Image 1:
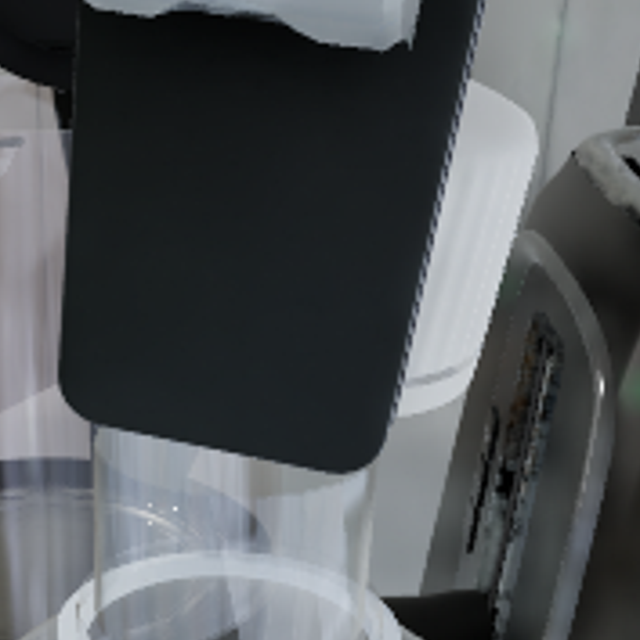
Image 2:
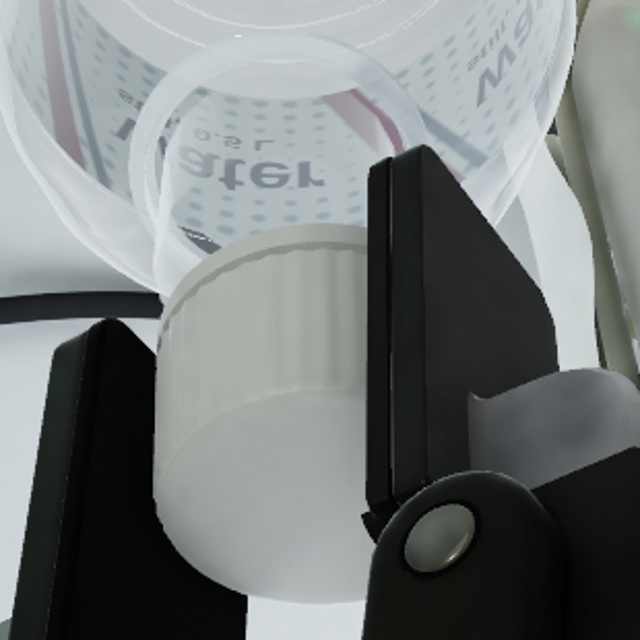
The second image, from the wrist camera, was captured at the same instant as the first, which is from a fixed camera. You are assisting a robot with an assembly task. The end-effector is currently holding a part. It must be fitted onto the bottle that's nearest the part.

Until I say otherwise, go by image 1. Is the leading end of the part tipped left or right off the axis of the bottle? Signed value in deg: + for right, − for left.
-8.1
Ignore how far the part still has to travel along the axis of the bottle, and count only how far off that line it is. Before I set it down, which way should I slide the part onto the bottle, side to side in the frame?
Left
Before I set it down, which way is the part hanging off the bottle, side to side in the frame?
Right
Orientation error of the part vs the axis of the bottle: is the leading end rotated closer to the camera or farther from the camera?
farther
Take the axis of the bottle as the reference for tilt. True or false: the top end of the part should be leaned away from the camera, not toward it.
True
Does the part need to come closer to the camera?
Yes.
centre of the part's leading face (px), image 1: [293, 330]
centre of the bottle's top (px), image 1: [234, 439]
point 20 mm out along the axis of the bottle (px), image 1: [245, 179]
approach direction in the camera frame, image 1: [0.00, 0.89, 0.46]
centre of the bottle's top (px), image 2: [278, 267]
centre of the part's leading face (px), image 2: [319, 345]
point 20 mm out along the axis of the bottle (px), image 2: [278, 400]
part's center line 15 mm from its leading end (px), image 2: [324, 478]
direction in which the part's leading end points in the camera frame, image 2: [-0.03, -0.73, 0.69]
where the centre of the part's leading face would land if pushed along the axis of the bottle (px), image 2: [317, 290]
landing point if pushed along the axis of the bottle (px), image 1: [287, 437]
